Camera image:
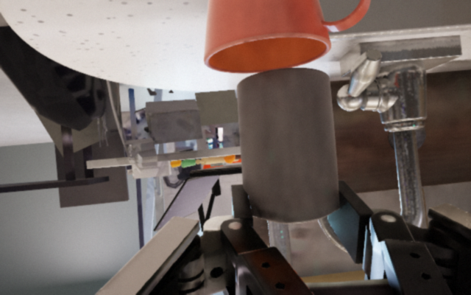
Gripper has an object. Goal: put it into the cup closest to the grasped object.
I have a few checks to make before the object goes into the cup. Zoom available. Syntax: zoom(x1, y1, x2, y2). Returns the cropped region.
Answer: zoom(160, 0, 430, 270)
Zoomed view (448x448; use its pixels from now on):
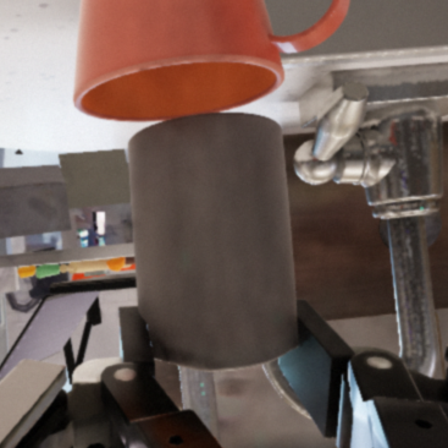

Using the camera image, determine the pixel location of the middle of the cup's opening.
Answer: (177, 96)

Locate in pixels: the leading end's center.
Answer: (203, 138)

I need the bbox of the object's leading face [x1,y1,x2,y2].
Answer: [127, 110, 281, 159]

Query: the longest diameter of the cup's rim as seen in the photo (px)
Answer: 195

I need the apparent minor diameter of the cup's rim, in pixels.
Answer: 53

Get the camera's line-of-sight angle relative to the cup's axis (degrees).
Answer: 75

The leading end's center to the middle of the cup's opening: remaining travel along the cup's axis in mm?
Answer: 12.0 mm

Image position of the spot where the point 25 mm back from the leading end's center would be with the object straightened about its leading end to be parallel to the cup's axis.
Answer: (211, 226)

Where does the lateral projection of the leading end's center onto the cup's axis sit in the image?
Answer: (181, 138)

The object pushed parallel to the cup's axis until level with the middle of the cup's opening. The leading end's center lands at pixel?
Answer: (199, 96)

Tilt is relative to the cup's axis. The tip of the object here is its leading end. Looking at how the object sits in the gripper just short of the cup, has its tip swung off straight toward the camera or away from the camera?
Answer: Its tip has swung 6° away from the camera.

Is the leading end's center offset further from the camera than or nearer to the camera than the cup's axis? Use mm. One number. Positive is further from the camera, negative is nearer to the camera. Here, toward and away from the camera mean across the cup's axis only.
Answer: 3.2

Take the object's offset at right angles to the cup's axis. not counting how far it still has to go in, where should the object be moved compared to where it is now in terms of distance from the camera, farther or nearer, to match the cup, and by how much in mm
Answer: nearer, 3.2 mm

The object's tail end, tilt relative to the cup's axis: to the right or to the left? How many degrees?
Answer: 1° left

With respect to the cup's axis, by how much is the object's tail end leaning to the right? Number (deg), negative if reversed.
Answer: -1

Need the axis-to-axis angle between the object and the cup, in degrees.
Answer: 6
